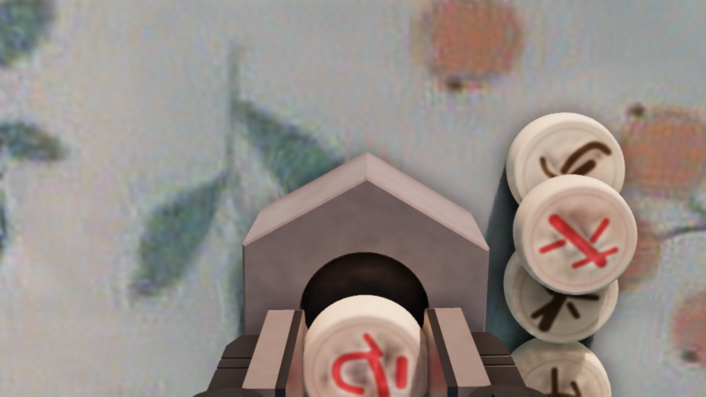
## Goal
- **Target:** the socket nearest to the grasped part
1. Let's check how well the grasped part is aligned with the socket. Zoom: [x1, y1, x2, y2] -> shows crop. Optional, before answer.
[220, 177, 440, 397]
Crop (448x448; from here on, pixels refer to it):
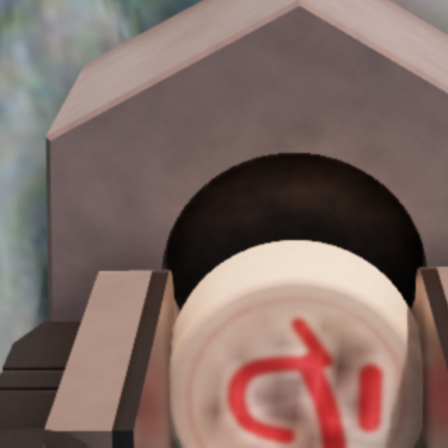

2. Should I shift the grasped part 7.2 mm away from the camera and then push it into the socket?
No. That move goes the wrong way. Move the grasped part 7.2 mm toward the camera. Then slide it straight in.

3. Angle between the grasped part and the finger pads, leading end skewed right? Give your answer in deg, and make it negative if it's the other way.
0.2

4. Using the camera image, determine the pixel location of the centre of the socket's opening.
(294, 280)

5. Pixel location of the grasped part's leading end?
(295, 354)

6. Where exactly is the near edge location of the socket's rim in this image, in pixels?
(295, 152)

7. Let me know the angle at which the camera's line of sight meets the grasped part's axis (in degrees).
23.9°

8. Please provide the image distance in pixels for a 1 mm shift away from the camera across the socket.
9.6

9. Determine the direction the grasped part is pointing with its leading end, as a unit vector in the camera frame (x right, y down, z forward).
[0.01, -0.23, 0.97]

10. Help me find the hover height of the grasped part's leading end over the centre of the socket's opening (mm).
1.5 mm

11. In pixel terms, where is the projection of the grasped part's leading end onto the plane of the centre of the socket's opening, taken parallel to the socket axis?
(295, 348)

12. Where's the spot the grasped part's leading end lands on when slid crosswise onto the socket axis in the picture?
(294, 285)

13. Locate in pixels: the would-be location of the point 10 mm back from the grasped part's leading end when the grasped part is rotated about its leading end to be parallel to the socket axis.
(295, 399)
